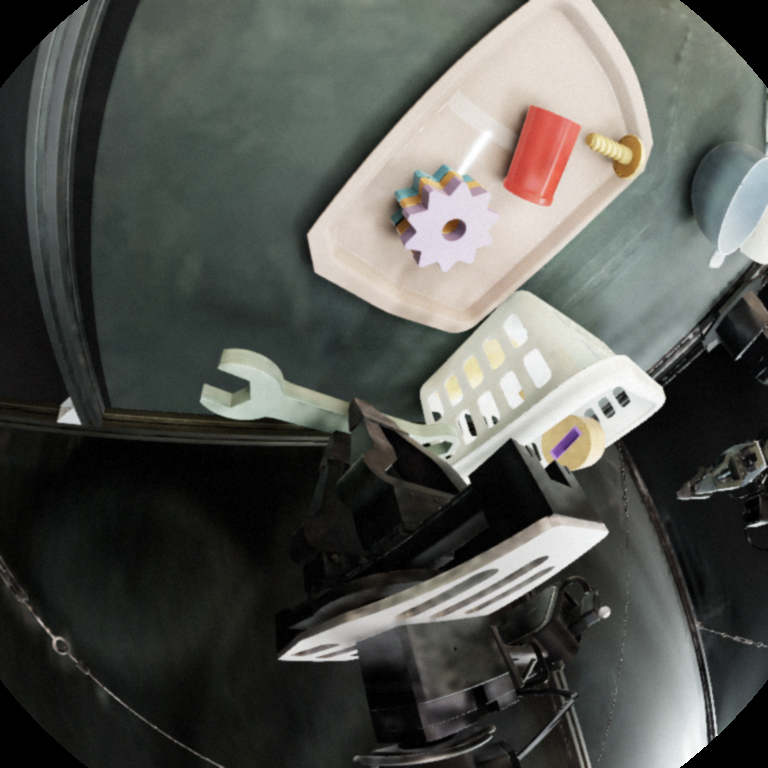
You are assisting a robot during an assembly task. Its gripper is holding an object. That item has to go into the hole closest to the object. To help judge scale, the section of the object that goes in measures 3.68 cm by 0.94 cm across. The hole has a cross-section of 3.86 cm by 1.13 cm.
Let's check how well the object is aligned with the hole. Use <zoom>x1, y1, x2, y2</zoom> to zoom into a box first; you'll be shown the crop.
<zoom>180, 170, 640, 630</zoom>
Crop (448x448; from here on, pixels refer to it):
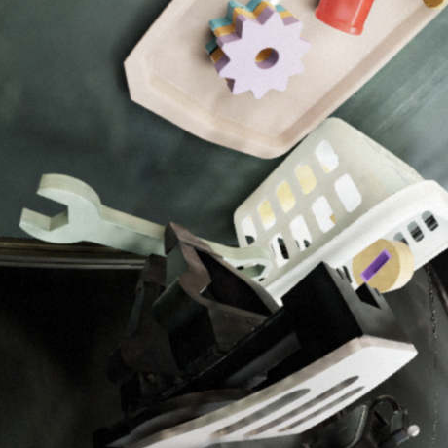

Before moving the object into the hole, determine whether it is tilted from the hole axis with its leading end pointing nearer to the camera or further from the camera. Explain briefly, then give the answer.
Leading end at [262, 271]
50 mm back along its center line: [210, 257]
If it were straight, that would be at [207, 272]
The difference has a component of 2.1 px nearer to the camera
At about 0.98 px/mm, that's 2.1 / 0.98 = 2.1 mm
Its rear end leans asin(2.1 / 50) = 2° that way, so its leading end points further from the camera
=> Further

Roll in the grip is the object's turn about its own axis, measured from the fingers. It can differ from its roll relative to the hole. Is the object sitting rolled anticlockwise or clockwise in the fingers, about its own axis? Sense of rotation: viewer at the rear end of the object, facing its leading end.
Clockwise

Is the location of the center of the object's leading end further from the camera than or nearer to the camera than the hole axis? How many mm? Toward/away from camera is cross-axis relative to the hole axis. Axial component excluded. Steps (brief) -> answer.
Leading end at [262, 271], hole at [375, 266]
Gap along the axis ≈ 193.8 mm
Pushed straight in, it lands at [372, 265]
Its miss has a component of 3.4 px further from the camera
Scale that way ≈ 0.75 px/mm
Offset = 3.4 / 0.75 = 4.5 mm
=> 4.5 mm further

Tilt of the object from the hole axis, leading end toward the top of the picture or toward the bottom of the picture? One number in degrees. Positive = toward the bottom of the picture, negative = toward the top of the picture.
11

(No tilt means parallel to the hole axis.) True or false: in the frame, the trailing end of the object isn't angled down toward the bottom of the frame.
True

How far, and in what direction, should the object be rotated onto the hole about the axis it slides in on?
13 degrees counterclockwise

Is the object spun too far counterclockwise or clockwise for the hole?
Clockwise
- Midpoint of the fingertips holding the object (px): [167, 240]
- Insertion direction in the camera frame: [0.81, 0.11, 0.57]
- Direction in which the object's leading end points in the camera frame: [0.77, 0.30, 0.56]
